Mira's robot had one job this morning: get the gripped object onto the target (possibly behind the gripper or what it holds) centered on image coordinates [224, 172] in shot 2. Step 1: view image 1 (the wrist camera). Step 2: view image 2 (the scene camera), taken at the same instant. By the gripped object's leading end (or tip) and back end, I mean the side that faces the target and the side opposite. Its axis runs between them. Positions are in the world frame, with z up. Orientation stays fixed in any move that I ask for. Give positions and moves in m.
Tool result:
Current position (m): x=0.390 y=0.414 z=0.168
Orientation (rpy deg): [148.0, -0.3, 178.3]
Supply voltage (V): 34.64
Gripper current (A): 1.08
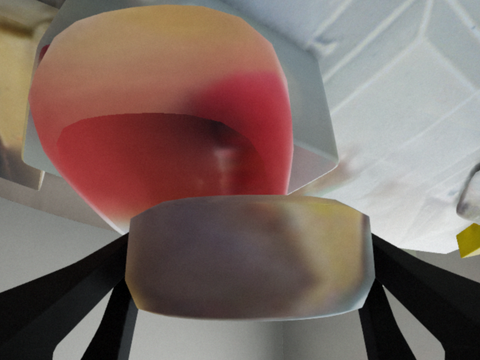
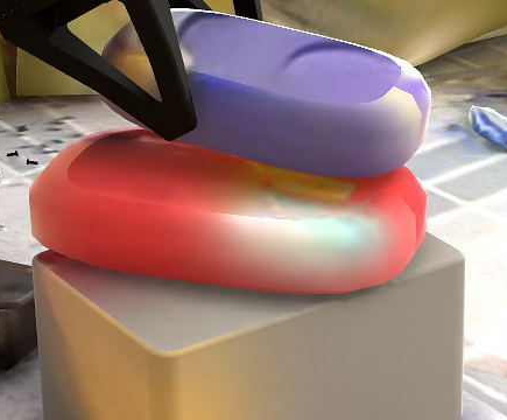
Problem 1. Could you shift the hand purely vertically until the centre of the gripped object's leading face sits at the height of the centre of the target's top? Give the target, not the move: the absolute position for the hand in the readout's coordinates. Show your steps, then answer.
Now at x=0.390 y=0.414 z=0.168
Move by x=0.000 y=0.000 z=-0.011
x: 0.390 + 0.000 = 0.390
y: 0.414 + 0.000 = 0.414
z: 0.168 - 0.011 = 0.157
Answer: x=0.390 y=0.414 z=0.157

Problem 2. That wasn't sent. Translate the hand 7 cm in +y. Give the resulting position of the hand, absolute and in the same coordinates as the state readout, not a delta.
x=0.390 y=0.484 z=0.168
